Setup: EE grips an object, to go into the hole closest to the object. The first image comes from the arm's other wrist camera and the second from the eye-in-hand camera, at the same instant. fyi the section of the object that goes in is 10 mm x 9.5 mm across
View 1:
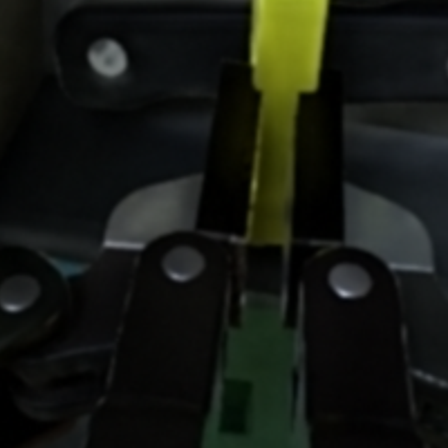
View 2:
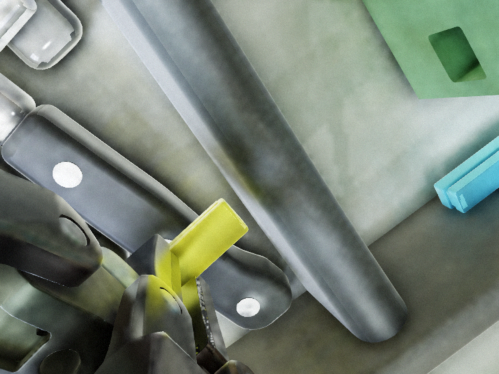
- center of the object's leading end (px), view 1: (270, 225)
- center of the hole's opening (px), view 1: (224, 404)
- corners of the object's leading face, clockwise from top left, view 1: (244, 205), (293, 204), (298, 245), (247, 246)
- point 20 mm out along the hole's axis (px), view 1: (235, 360)
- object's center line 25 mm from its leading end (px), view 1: (279, 130)
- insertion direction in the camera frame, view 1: [-0.13, 0.67, 0.73]
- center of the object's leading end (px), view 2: (235, 212)
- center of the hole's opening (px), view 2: (455, 56)
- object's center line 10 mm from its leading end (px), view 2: (204, 239)
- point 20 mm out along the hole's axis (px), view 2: (390, 102)
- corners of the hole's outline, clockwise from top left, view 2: (426, 36), (459, 25), (488, 78), (452, 82)
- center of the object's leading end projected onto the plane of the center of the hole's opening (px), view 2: (456, 56)
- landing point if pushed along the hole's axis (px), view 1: (224, 406)
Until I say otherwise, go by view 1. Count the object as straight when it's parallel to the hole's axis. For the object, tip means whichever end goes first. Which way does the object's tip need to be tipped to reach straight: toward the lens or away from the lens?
Toward the lens, by 4°.
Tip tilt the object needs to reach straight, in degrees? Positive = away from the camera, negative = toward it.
-4°
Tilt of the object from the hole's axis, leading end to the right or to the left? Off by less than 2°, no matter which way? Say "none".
right
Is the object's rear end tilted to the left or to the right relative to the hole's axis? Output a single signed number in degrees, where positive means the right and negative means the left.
-6
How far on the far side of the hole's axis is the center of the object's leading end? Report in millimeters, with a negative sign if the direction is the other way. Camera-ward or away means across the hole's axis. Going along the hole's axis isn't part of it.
-0.3
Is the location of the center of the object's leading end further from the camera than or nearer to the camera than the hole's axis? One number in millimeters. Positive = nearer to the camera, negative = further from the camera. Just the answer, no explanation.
0.3
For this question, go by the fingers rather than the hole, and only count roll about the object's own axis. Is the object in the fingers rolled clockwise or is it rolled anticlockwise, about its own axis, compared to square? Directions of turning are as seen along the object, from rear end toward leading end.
anticlockwise
